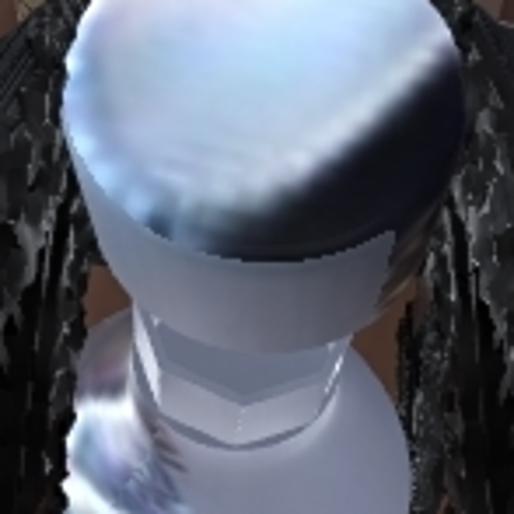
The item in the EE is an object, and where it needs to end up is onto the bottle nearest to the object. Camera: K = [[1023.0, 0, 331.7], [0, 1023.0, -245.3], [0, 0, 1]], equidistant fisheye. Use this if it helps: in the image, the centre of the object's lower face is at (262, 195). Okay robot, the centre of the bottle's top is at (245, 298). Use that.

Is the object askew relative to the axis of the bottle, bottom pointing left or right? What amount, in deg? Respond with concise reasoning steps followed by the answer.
Bottom at (262, 195)
20 mm back along its center line: (261, 88)
If it were straight, that would be at (278, 83)
The difference has a component of 16.3 px left
At about 11.72 px/mm, that's 16.3 / 11.72 = 1.4 mm
Its top leans asin(1.4 / 20) = 4° that way, so its bottom points right
Answer: 4 deg right
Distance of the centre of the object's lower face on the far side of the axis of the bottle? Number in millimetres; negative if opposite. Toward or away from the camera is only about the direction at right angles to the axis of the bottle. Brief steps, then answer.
Bottom at (262, 195), bottle at (245, 298)
Gap along the axis ≈ 34.0 mm
Pushed straight on, it lands at (244, 320)
Its miss has a component of 22.3 px towards the camera
Scale that way ≈ 6.86 px/mm
Offset = 22.3 / 6.86 = 3.3 mm
Answer: -3.3
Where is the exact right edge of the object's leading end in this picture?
(436, 211)
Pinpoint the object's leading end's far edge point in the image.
(281, 58)
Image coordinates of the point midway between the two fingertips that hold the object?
(267, 38)
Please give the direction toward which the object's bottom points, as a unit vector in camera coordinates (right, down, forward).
[-0.05, 0.79, 0.61]
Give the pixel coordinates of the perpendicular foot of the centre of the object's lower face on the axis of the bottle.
(263, 168)
